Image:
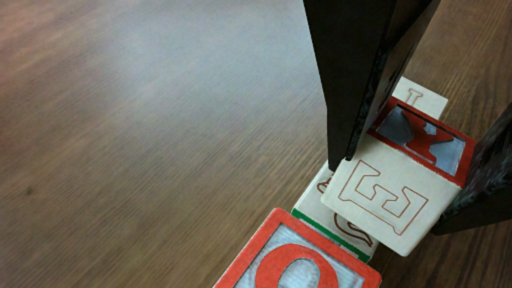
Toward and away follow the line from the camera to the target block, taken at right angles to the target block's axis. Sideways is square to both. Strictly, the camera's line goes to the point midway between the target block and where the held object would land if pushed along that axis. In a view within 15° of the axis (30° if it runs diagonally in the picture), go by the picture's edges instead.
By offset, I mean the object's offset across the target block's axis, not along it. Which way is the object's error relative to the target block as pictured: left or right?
Right
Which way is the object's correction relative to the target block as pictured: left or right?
Left
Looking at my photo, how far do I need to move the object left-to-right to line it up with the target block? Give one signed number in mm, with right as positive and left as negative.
-7.4 mm
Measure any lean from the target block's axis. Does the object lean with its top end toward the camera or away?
away
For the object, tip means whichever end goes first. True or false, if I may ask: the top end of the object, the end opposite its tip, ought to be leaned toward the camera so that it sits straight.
True
